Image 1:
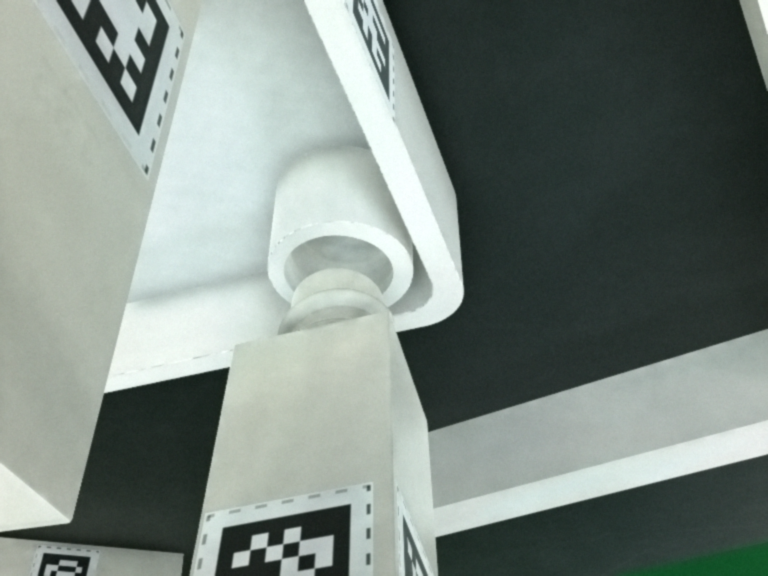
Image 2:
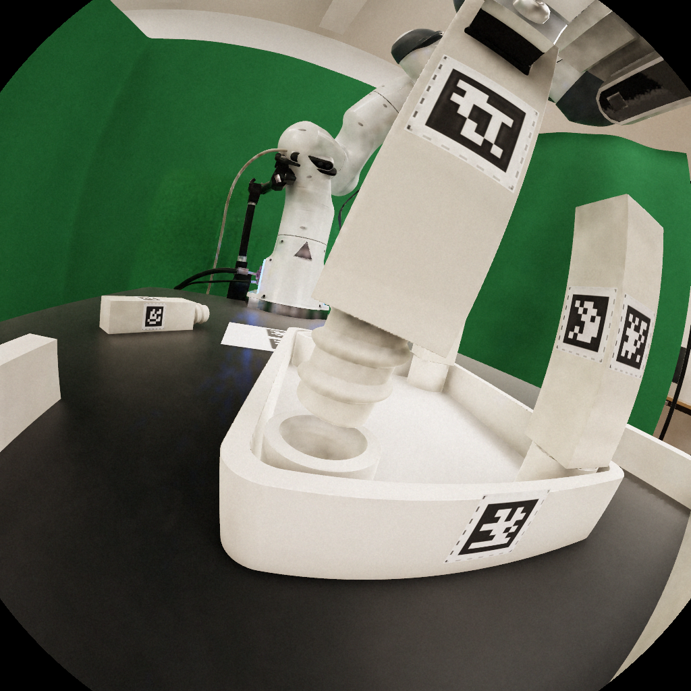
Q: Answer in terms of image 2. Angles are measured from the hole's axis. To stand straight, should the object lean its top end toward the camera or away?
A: away
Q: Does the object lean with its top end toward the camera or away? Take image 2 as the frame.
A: toward
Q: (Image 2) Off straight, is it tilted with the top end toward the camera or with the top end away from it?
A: Top toward
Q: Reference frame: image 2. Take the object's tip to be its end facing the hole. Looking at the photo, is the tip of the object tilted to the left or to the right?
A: To the left.
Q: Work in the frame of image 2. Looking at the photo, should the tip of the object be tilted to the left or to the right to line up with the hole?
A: To the right.
